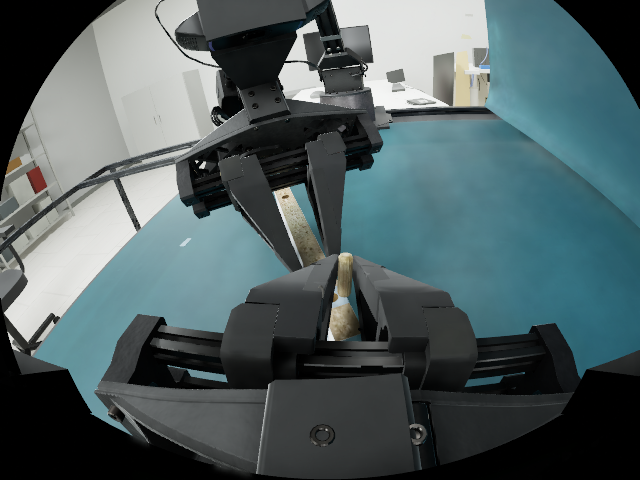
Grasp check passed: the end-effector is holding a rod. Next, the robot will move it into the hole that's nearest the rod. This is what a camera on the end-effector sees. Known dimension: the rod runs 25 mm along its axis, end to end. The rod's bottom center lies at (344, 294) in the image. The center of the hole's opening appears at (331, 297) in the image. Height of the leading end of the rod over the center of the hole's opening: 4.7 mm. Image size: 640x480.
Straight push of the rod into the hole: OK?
Not yet. Tilt the rod's top 11° left and 12° to the near side, pivoting on its bottom. Shift the rod 7.4 mm left and 4.2 mm to the far side. Then push it straight in.
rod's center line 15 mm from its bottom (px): (345, 271)
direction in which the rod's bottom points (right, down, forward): [-0.01, 0.93, 0.36]
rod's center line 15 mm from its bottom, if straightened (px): (340, 274)
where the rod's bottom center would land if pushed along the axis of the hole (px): (344, 300)
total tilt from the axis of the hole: 16°
